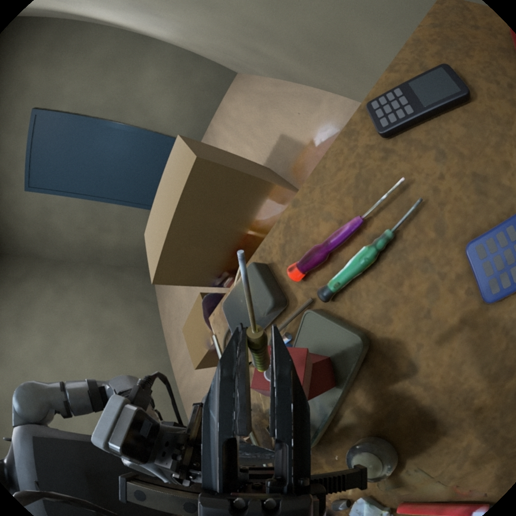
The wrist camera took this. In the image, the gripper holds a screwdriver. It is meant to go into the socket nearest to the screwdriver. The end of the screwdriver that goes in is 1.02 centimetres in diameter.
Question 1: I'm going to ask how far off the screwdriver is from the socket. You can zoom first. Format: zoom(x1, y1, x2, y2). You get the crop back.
zoom(210, 320, 310, 420)
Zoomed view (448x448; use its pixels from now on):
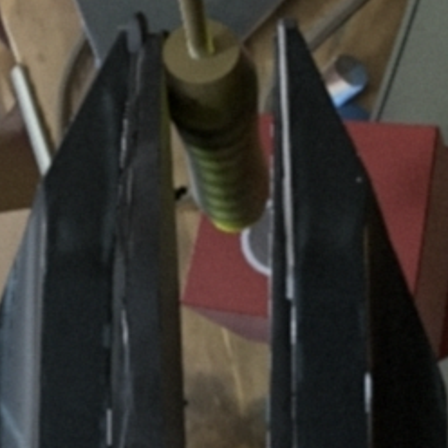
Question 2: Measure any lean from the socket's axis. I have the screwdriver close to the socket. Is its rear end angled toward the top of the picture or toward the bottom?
Top
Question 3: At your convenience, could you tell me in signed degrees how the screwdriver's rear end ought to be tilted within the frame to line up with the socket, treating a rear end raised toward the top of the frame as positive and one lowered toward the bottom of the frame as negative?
-8°
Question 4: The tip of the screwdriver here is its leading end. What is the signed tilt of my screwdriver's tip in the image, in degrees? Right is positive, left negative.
-10°
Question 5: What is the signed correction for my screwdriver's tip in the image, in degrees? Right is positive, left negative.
10°
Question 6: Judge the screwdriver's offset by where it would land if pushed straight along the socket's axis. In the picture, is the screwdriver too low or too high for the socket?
It's too low in the picture.
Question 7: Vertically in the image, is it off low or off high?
Low
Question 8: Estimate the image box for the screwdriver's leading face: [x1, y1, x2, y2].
[205, 177, 268, 233]
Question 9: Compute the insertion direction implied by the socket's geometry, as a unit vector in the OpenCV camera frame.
[0.28, 0.65, 0.71]
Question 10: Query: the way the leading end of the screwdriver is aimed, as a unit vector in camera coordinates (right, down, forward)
[0.11, 0.77, 0.63]
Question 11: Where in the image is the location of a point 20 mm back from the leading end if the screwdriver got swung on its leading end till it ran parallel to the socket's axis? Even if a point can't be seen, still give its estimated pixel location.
(193, 162)
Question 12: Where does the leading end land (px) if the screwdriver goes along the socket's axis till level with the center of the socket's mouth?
(287, 254)
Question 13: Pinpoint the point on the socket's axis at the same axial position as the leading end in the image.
(231, 184)
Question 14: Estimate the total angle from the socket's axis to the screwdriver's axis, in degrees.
13
